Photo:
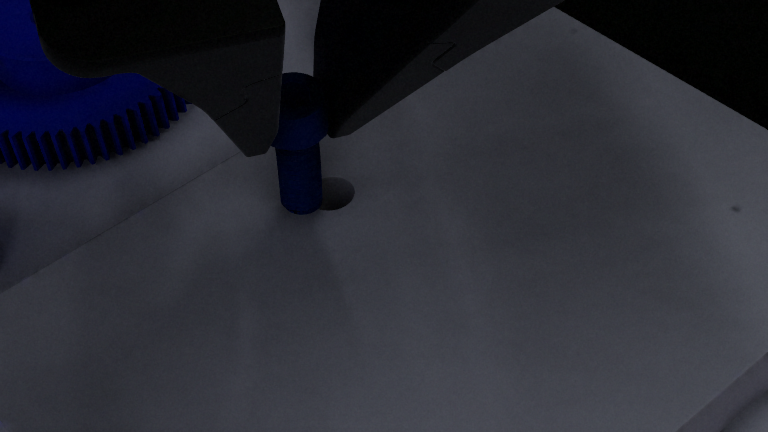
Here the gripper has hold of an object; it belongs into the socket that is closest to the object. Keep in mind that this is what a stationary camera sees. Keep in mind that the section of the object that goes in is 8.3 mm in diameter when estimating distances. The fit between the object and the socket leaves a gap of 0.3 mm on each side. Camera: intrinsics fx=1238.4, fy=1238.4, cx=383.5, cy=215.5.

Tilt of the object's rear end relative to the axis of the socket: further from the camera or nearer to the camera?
nearer
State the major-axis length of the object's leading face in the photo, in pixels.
42
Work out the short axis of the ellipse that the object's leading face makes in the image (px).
31
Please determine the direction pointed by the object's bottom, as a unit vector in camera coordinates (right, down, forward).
[0.01, 0.65, 0.76]
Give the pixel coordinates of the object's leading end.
x=301, y=199
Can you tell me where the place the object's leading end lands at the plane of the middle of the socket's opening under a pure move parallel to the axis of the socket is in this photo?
x=302, y=204
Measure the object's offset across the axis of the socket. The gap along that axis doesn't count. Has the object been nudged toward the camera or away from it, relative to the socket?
Toward it
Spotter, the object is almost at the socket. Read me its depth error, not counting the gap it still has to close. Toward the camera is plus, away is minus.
+2.2 mm
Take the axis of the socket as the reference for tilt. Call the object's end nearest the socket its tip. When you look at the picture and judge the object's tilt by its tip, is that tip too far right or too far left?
The tip is too far left.
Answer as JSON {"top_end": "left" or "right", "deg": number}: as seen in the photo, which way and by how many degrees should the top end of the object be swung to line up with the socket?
{"top_end": "left", "deg": 3}
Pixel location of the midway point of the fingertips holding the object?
x=285, y=131
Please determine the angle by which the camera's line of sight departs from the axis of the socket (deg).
46
